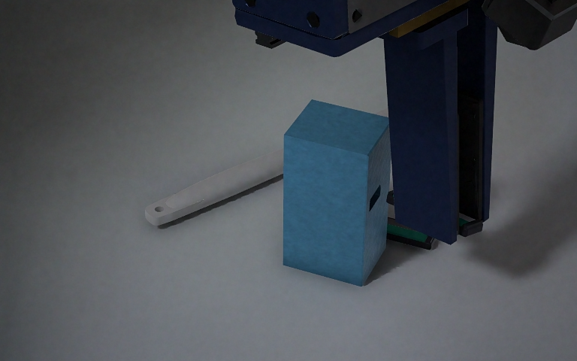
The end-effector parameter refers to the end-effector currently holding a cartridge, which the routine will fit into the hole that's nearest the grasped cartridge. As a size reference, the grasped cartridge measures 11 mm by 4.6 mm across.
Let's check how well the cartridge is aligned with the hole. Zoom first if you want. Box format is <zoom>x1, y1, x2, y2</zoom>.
<zoom>350, 120, 500, 270</zoom>
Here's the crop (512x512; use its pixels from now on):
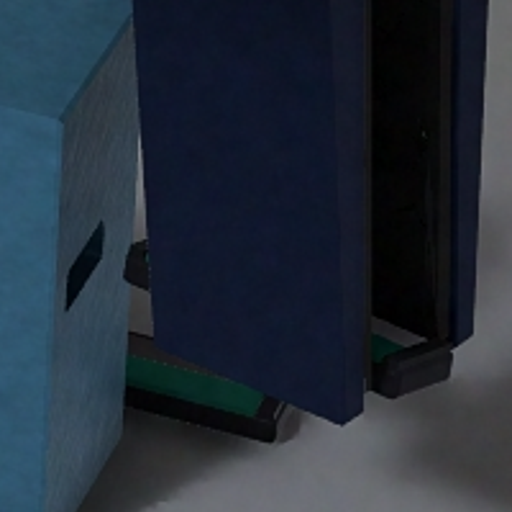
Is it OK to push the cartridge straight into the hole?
No. Swing the cartridge's back end 8° up in the image and 19° farther from the camera, pivoting on its leading end. Turn it 16° counterclockwise, as seen from its back end. Shift the cartridge 3.1 mm down in the image and 2.9 mm closer to the camera. Then push it straight in.
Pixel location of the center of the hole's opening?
[85, 264]
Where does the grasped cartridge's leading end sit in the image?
[152, 253]
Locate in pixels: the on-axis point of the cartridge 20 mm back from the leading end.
[292, 314]
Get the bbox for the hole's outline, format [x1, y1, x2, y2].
[65, 220, 104, 312]
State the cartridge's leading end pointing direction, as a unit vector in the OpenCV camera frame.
[-0.72, -0.33, 0.61]
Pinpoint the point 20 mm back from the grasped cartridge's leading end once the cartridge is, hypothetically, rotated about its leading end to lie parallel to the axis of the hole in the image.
[321, 296]
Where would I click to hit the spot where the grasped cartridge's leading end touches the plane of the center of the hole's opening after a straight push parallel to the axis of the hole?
[98, 239]
